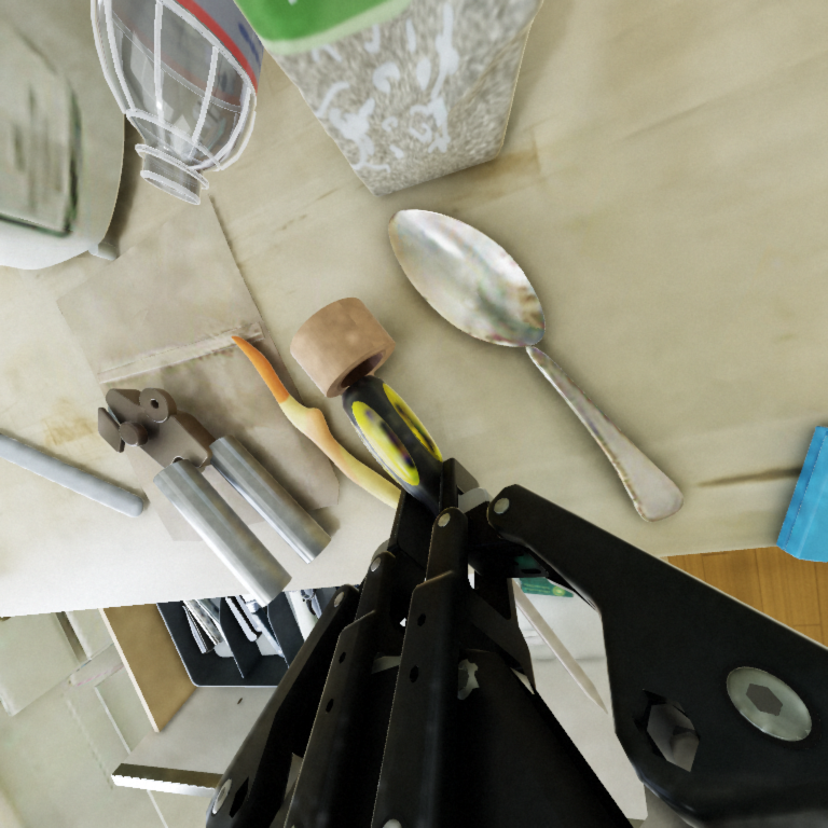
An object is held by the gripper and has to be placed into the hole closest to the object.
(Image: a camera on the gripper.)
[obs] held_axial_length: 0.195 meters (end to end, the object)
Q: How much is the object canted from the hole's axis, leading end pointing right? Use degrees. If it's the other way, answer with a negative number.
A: 1
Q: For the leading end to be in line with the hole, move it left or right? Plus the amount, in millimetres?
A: 6.5 mm right
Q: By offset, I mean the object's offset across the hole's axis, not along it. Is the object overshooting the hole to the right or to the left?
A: left
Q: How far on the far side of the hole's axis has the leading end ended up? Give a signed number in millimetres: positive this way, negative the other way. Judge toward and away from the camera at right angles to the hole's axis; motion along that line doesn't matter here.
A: 2.9
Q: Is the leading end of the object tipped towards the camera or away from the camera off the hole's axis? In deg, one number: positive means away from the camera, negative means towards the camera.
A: 2
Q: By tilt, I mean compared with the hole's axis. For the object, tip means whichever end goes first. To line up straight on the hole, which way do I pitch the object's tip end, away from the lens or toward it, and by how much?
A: Toward the lens, 2°
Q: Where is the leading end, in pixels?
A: (355, 384)
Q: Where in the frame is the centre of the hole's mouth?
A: (362, 370)
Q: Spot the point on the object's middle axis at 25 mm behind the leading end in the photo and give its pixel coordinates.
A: (387, 425)
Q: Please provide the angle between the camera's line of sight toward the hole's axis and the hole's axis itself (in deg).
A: 77
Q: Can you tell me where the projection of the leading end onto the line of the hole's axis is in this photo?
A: (365, 375)
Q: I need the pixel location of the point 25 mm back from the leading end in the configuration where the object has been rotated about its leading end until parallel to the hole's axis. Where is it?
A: (388, 424)
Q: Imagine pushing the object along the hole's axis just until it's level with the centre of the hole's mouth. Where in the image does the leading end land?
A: (352, 380)
